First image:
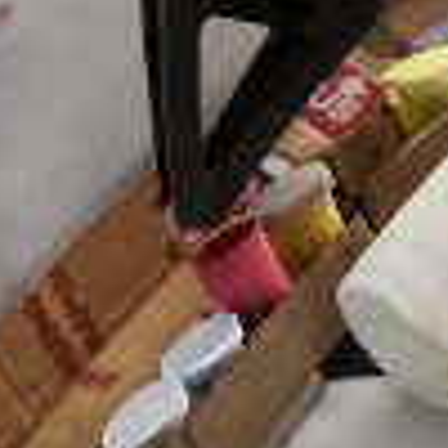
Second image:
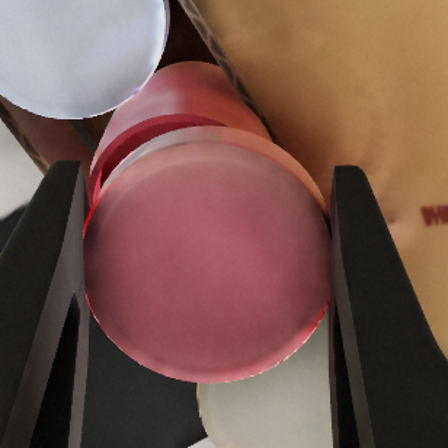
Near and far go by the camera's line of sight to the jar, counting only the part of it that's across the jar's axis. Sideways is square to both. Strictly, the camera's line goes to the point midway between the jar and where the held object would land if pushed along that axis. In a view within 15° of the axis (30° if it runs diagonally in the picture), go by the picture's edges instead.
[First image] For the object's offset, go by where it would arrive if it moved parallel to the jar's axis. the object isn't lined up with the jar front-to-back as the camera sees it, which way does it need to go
forward, toward the camera

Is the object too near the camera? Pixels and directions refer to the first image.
No

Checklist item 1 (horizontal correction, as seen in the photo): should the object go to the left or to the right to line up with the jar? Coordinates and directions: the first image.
Left
